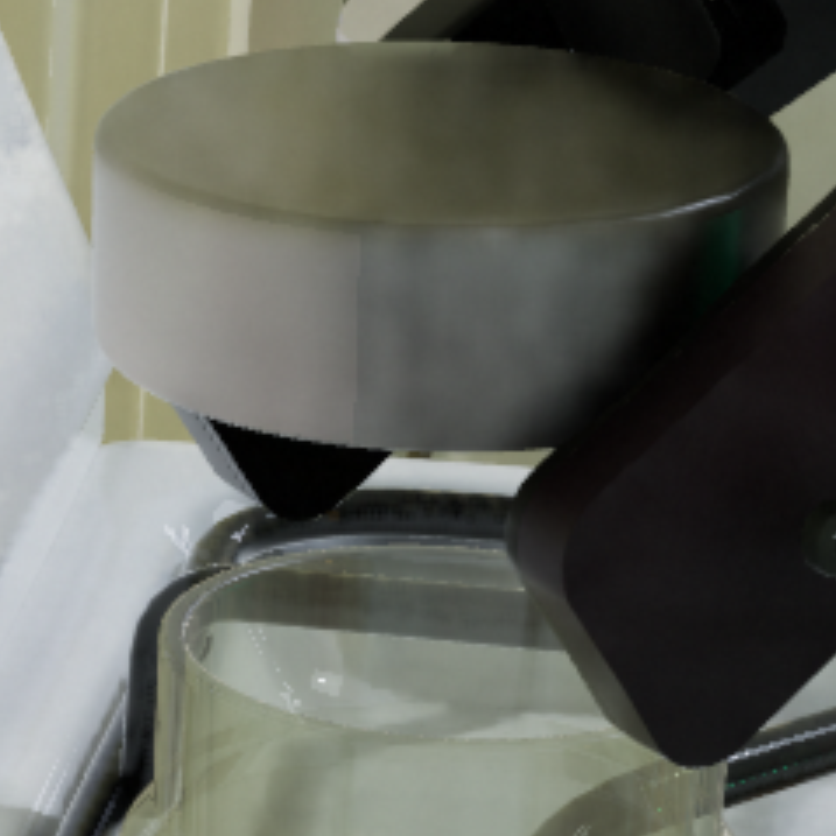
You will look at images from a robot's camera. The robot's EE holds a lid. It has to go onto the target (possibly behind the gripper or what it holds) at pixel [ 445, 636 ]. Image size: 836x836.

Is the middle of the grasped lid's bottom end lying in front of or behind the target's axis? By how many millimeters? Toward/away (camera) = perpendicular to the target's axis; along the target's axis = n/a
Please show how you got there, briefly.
Lower end at (432, 338), target at (445, 636)
Gap along the axis ≈ 21.3 mm
Pushed straight on, it lands at (417, 649)
Its miss has a component of 13.6 px toward the viewer
Scale that way ≈ 5.39 px/mm
Offset = 13.6 / 5.39 = 2.5 mm
Answer: 2.5 mm in front

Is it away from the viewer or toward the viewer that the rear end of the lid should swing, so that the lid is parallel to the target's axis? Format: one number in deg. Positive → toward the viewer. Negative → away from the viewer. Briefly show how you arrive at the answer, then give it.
If it were straight, the lid would be seen about 73° from end-on
It's seen about 71° from end-on
Its rear end leans 73 - 71 = 2° toward the viewer, so its lower end points away from the viewer
Answer: -2

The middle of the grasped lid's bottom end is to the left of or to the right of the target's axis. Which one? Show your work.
Lower end at (432, 338), target at (445, 636)
Gap along the axis ≈ 21.3 mm
Pushed straight on, it lands at (417, 649)
Its miss has a component of 27.6 px to the left
Scale that way ≈ 15.22 px/mm
Offset = 27.6 / 15.22 = 1.8 mm
Answer: Left

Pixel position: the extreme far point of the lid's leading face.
(439, 235)

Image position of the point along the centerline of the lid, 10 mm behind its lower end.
(438, 188)

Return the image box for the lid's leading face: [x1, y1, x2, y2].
[93, 235, 777, 457]

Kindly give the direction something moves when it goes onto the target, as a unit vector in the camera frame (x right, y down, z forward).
[-0.02, 0.94, 0.33]

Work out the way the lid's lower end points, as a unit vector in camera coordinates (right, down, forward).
[0.00, 0.93, 0.36]
